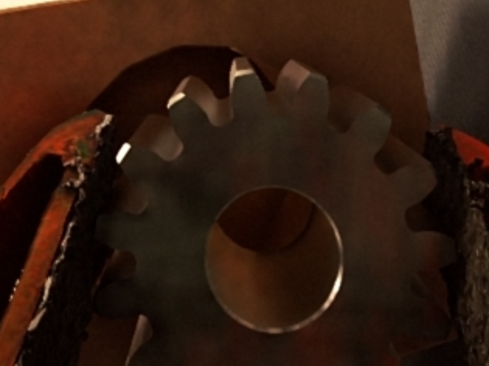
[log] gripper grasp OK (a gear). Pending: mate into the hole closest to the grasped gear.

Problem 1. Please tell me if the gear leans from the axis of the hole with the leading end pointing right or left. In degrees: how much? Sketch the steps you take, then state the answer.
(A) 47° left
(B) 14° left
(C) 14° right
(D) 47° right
Leading end at (262, 197)
20 mm back along its center line: (270, 242)
If it were straight, that would be at (310, 248)
The difference has a component of 37.7 px left
At about 7.81 px/mm, that's 37.7 / 7.81 = 4.8 mm
Its back end leans asin(4.8 / 20) = 14° that way, so its leading end points right
Final answer: C
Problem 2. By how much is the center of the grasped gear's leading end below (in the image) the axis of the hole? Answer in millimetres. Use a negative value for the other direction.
1.0
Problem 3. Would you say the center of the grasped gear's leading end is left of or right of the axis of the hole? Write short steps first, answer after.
Leading end at (262, 197), hole at (198, 179)
Gap along the axis ≈ 7.9 mm
Pushed straight in, it lands at (247, 183)
Its miss has a component of 49.2 px right
Scale that way ≈ 6.02 px/mm
Offset = 49.2 / 6.02 = 8.2 mm
Final answer: Right
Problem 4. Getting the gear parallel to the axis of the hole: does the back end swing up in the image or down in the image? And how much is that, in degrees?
2° down
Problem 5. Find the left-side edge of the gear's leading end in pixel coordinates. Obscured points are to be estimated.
(122, 198)
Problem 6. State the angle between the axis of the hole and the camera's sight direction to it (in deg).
19
